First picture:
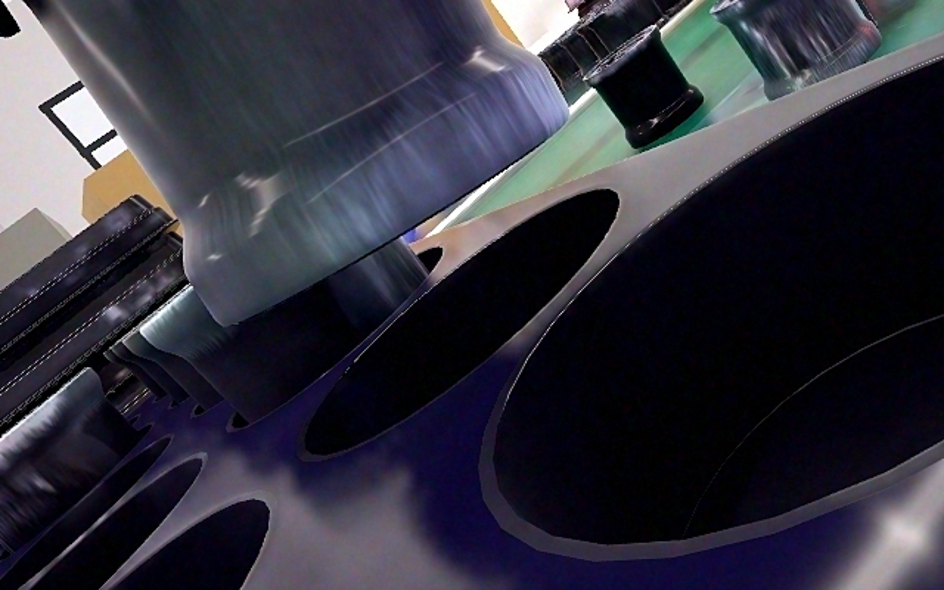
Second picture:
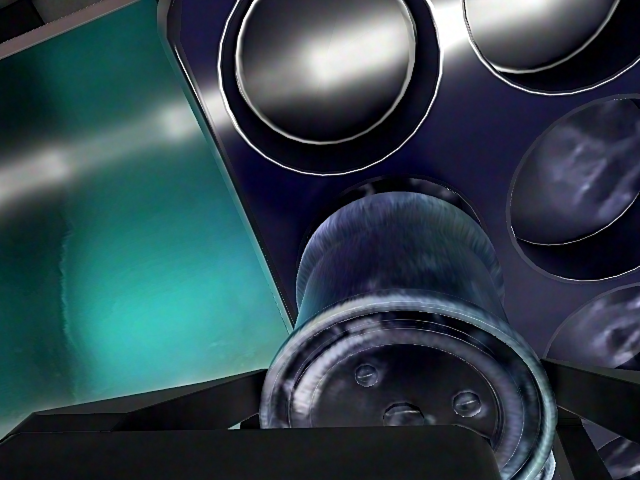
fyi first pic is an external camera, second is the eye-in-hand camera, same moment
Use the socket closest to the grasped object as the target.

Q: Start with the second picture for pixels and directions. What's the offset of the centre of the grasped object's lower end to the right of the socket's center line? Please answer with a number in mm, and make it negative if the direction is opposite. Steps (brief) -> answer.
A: Leading end at [397, 282], socket at [393, 265]
Gap along the axis ≈ 20.7 mm
Pushed straight in, it lands at [389, 257]
Its miss has a component of 2.2 px to the left
Scale that way ≈ 2.56 px/mm
Offset = 2.2 / 2.56 = 0.9 mm
So: -0.9
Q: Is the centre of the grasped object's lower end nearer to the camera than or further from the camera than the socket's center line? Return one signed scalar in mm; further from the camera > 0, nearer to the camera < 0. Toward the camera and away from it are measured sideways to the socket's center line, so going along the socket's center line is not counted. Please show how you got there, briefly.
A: The second picture: leading end at [397, 282], socket at [393, 265]
The first picture: leading end at [397, 219], socket at [457, 313]
Let g be the gap along the axis, d the offset away from the second picture's camera, and s the offset to the right in the second picture
s ≈ -0.8 mm
In the second picture it looks 6.3 mm out along the axis: 0.47 g + 0.88 d = 6.3
In the first picture it looks 19.4 mm out along the axis: 0.97 g + 0.21 d - 0.09 s = 19.4
Solving: g = 20.8 mm, d = -3.9 mm
So: -3.9
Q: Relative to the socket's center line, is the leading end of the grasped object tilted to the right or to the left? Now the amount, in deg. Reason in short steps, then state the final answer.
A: Leading end at [397, 282]
50 mm back along its center line: [401, 371]
If it were straight, that would be at [426, 368]
The difference has a component of 24.5 px to the left
At about 3.61 px/mm, that's 24.5 / 3.61 = 6.8 mm
Its tail end leans asin(6.8 / 50) = 8° that way, so its leading end points to the right
So: Right, 8°
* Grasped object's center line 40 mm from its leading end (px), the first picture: [272, 14]
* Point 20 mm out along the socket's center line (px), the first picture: [389, 229]
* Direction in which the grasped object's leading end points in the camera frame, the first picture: [0.51, 0.84, 0.19]
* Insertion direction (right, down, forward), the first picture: [0.61, 0.76, 0.22]
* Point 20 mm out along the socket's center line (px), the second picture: [402, 289]
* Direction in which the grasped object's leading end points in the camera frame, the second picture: [0.10, -0.43, 0.90]
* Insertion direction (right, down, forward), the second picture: [-0.03, -0.41, 0.91]
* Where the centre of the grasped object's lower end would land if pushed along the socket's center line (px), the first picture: [469, 308]
